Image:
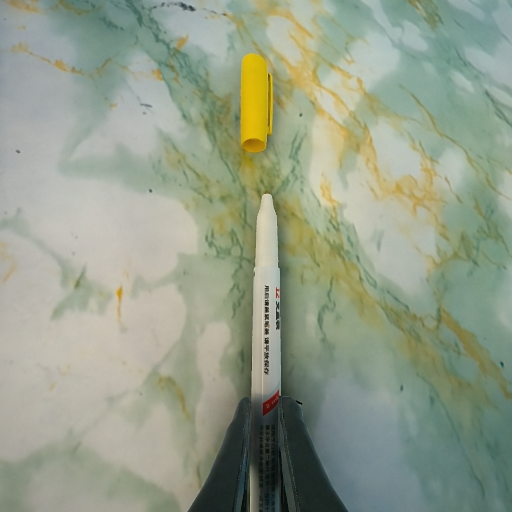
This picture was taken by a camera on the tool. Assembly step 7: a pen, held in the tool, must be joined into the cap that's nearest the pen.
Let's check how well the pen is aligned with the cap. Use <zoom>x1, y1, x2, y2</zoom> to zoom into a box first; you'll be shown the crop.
<zoom>190, 130, 330, 270</zoom>
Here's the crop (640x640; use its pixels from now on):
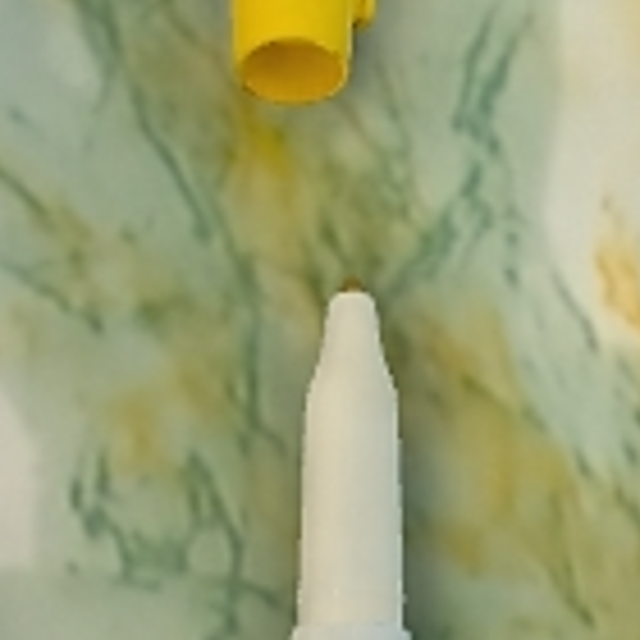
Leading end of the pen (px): (352, 276)
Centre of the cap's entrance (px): (291, 72)
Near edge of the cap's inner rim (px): (290, 40)
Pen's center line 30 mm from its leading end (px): (350, 601)
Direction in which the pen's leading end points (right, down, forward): [0.01, -0.98, 0.21]
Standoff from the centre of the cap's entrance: 19.7 mm
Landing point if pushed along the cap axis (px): (352, 82)
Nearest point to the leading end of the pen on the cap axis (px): (289, 269)
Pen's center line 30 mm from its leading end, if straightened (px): (351, 601)
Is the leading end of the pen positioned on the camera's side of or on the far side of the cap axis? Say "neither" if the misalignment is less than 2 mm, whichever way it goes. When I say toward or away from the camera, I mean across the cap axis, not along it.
neither
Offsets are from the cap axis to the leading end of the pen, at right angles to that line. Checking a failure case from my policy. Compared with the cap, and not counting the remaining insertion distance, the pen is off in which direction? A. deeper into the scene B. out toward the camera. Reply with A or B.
A
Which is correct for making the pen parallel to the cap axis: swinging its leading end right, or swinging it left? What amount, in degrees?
0°
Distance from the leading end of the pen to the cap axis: 5.9 mm
